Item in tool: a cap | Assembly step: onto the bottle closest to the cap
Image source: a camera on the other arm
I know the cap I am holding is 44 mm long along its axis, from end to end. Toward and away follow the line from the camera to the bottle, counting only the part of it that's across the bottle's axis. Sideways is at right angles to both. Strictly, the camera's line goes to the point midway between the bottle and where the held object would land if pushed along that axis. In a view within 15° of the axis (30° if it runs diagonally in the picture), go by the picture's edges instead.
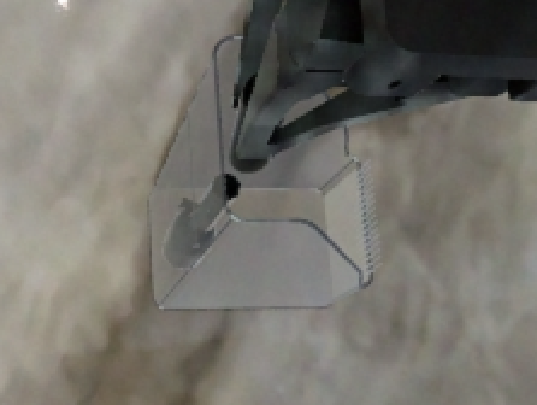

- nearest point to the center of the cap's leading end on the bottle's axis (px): [246, 157]
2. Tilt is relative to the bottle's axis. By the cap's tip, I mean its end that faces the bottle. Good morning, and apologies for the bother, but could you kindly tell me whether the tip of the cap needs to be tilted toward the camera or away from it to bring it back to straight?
Toward
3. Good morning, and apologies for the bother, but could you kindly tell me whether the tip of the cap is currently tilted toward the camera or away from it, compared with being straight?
Away
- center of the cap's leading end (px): [250, 152]
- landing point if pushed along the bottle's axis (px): [229, 182]
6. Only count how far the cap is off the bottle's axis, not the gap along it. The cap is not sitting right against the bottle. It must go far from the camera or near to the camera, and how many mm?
Near to the camera, by 3 mm.
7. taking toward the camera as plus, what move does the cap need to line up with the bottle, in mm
+3 mm
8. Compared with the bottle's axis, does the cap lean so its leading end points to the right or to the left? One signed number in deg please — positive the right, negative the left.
+11.9
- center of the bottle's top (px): [226, 186]
